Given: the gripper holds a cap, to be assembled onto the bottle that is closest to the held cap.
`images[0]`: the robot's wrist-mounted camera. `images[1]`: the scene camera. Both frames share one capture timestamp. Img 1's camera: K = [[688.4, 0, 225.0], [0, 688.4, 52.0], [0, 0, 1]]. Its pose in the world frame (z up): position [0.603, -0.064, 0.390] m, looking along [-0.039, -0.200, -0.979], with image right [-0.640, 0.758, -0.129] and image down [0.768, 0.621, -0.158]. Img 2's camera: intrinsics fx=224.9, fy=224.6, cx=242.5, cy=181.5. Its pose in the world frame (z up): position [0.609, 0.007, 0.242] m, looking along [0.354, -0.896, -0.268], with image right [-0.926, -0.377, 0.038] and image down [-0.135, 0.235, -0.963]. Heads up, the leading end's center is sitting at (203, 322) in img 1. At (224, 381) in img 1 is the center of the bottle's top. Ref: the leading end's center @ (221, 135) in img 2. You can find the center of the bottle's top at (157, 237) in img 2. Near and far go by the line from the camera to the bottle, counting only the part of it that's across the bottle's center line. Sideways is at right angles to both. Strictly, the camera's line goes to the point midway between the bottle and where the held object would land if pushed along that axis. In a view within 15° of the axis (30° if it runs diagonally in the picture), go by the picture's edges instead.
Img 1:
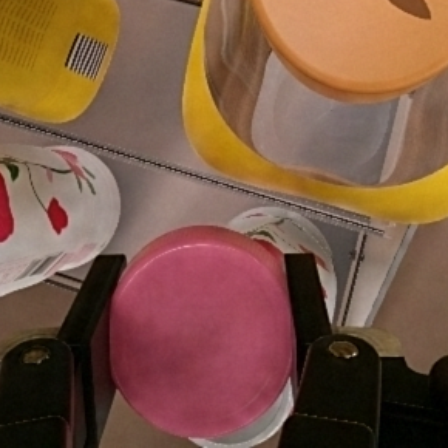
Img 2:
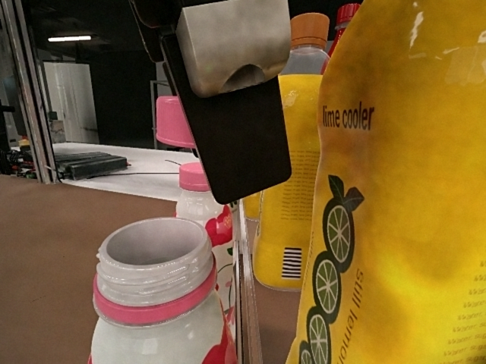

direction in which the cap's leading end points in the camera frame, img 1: [0.04, 0.12, 0.99]
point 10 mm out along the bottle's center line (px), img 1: (219, 393)
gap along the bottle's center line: 35.0 mm

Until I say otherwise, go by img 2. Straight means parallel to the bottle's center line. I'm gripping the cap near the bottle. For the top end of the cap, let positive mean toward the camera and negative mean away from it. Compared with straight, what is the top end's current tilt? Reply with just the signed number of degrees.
6

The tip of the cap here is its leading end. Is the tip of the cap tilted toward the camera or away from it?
away

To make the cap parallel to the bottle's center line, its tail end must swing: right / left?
right

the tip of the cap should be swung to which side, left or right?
left

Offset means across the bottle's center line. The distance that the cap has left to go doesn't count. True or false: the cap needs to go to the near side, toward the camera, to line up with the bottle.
True
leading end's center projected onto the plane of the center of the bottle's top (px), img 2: (220, 229)
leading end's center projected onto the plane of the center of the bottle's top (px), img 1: (224, 292)
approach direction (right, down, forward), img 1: [0.13, 0.16, 0.98]
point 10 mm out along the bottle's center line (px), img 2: (155, 210)
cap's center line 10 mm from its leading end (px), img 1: (200, 335)

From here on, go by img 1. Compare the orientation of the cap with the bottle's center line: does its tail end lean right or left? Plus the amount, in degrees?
6 degrees right

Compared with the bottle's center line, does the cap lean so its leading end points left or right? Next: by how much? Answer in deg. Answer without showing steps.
6 degrees left
